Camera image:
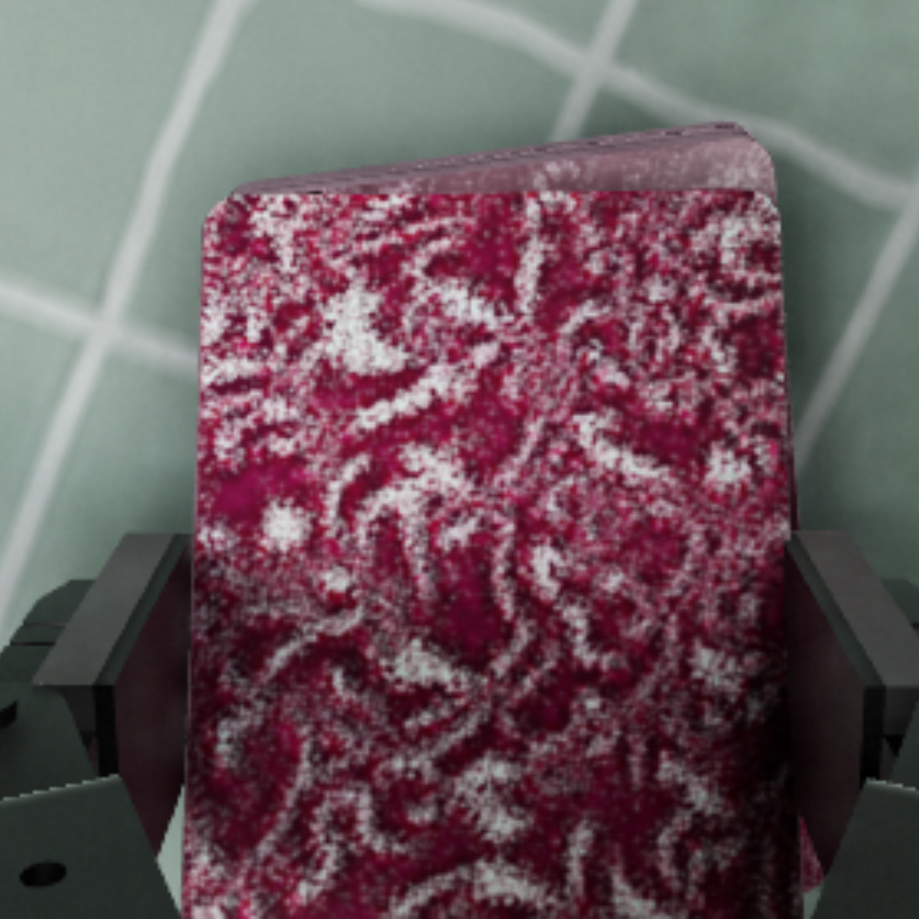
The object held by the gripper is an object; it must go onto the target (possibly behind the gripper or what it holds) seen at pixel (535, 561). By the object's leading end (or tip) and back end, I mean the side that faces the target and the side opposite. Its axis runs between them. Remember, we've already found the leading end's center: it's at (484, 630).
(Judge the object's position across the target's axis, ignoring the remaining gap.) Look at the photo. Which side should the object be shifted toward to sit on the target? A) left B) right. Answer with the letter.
B

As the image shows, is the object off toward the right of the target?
No

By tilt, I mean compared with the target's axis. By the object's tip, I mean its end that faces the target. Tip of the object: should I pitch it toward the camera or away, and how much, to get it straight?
Toward, 22.3°

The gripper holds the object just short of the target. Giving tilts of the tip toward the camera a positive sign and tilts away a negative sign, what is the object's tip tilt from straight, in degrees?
-22.3°

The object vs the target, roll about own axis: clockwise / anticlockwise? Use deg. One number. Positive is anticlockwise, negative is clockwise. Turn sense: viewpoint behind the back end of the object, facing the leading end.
-6.7

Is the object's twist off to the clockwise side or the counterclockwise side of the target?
clockwise

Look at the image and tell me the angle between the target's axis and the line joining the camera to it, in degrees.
21.0

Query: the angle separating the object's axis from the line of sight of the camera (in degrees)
1.0

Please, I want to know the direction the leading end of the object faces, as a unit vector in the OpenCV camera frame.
[0.05, 0.18, 0.98]

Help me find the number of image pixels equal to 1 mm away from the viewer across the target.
8.6

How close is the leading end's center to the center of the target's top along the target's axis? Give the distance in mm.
18.6 mm

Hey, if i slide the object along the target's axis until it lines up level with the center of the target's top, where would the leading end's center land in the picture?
(480, 562)
